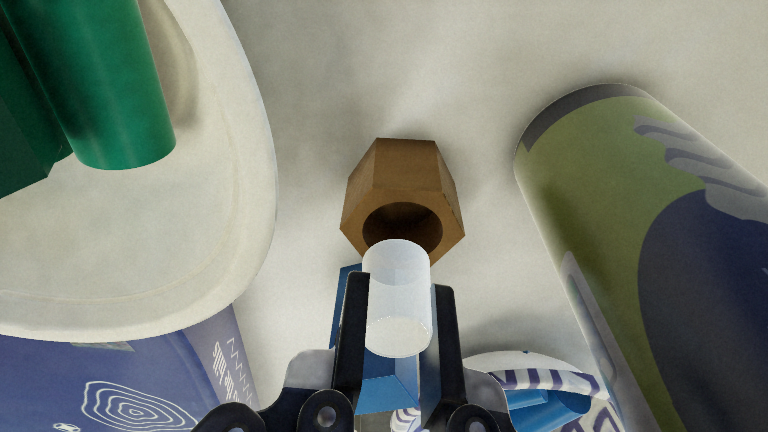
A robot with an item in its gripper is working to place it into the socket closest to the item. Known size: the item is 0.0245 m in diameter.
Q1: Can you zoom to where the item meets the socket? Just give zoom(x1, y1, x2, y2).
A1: zoom(290, 200, 500, 410)
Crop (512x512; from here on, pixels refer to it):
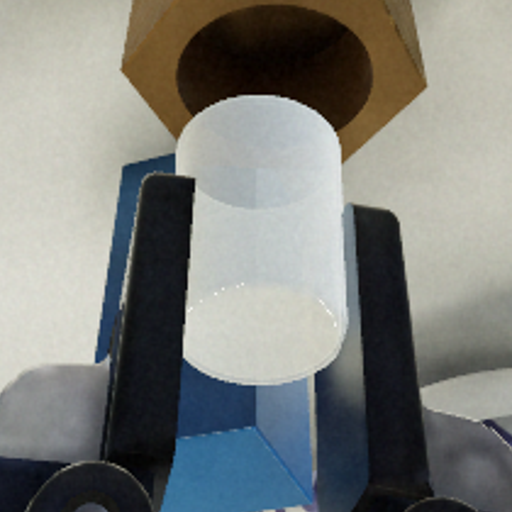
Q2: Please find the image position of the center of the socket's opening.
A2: (274, 81)
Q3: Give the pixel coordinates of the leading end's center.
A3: (258, 156)
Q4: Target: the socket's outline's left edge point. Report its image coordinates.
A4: (176, 81)
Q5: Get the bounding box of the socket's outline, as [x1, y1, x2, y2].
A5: [176, 4, 372, 148]
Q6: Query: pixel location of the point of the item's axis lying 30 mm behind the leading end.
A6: (259, 328)
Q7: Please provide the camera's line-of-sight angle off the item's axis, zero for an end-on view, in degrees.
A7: 44°
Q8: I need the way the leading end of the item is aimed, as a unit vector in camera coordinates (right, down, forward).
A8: [0.02, -0.60, 0.80]
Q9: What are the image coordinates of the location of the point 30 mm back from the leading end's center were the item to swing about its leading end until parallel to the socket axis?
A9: (257, 336)
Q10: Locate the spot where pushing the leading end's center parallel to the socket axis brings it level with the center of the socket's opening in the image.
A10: (258, 149)
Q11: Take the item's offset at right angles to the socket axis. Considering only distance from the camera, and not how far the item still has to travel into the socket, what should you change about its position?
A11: Move it closer to the camera
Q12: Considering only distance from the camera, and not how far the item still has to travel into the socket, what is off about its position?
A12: It is too far from the camera
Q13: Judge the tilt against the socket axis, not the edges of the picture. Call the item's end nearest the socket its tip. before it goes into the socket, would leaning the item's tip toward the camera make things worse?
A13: no
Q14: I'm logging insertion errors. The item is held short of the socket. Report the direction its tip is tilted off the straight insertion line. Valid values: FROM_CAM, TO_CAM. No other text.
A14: FROM_CAM
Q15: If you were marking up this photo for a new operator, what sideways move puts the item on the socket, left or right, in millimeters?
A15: Right, 2 mm
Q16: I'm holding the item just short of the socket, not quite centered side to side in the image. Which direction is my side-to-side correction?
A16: Rightward.
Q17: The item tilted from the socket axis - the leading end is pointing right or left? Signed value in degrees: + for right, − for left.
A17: -1
